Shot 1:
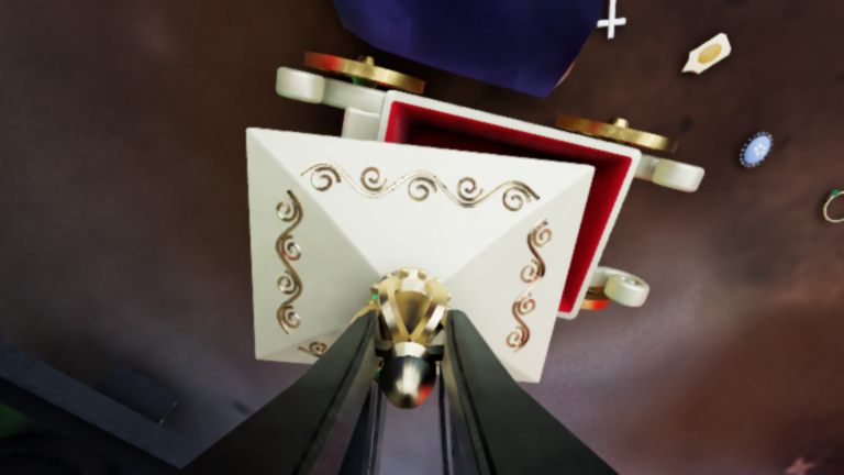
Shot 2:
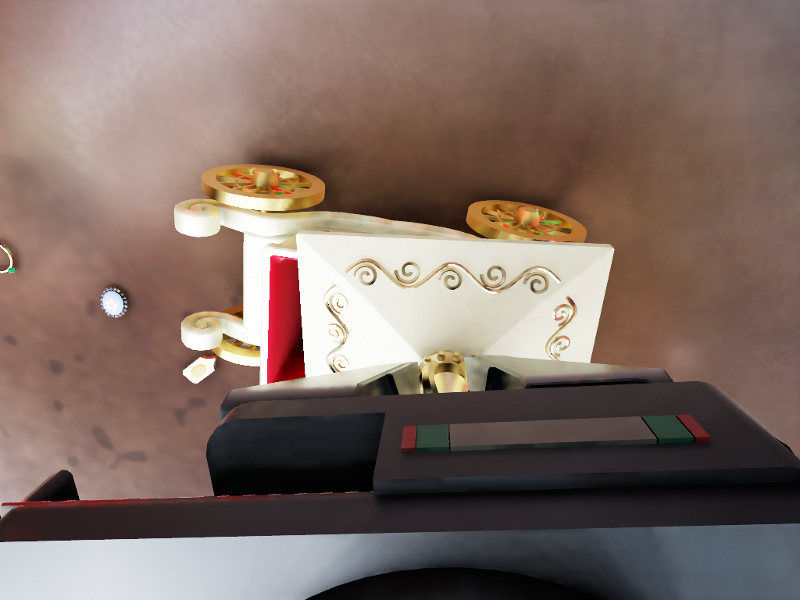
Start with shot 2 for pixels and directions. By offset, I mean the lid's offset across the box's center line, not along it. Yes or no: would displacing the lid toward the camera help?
No
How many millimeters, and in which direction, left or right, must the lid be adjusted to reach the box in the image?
26.0 mm, left
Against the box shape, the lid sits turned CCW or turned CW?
CCW
